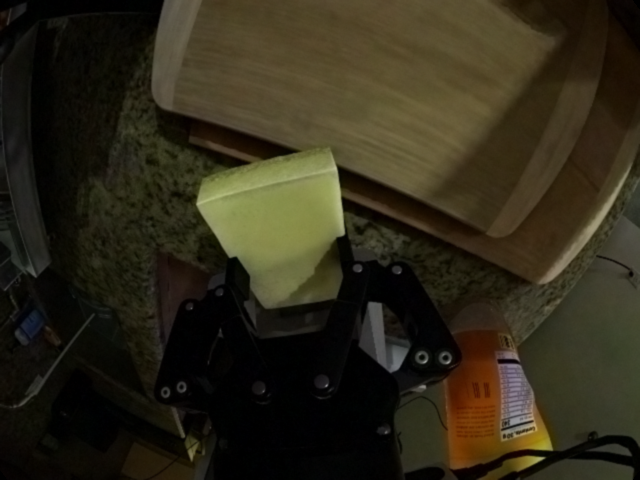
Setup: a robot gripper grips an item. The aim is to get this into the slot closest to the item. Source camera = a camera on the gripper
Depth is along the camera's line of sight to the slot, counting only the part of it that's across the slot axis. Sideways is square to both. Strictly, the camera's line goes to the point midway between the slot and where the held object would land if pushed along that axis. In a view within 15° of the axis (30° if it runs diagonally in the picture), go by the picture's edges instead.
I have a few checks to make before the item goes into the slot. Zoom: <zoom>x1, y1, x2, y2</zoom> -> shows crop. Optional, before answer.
<zoom>110, 160, 390, 440</zoom>
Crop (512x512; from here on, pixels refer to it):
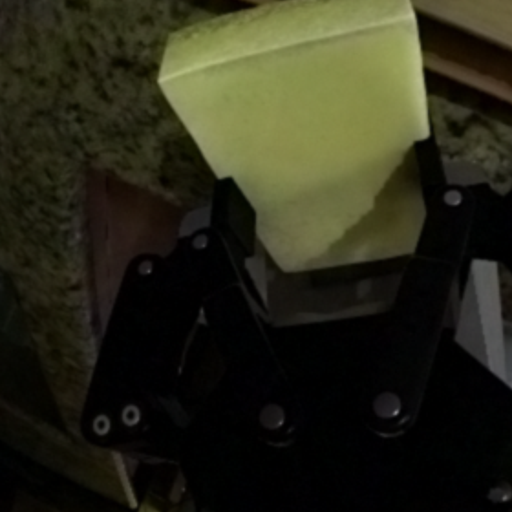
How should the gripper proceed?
Tilt the item's back end 18.3 degrees toward the bottom of the picture and 3.3 degrees away from the viewer, pivoting on its leading end. Turn it 3.4 degrees clockwise, as seen from its back end. Shift the item 5.2 mm toward the bottom of the picture and 3.2 mm away from the viewer. Then push it straight in.
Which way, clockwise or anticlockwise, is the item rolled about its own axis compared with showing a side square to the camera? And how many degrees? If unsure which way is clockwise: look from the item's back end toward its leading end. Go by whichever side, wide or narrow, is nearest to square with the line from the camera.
13.2 degrees clockwise
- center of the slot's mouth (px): [360, 253]
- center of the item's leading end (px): [361, 240]
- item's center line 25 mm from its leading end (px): [349, 209]
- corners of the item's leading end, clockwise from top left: [284, 232], [436, 203], [446, 247], [285, 277]
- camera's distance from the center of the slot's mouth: 22.7 cm
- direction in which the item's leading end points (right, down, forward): [0.16, 0.64, 0.76]
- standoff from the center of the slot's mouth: 11.0 mm
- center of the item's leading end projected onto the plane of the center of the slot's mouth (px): [371, 246]
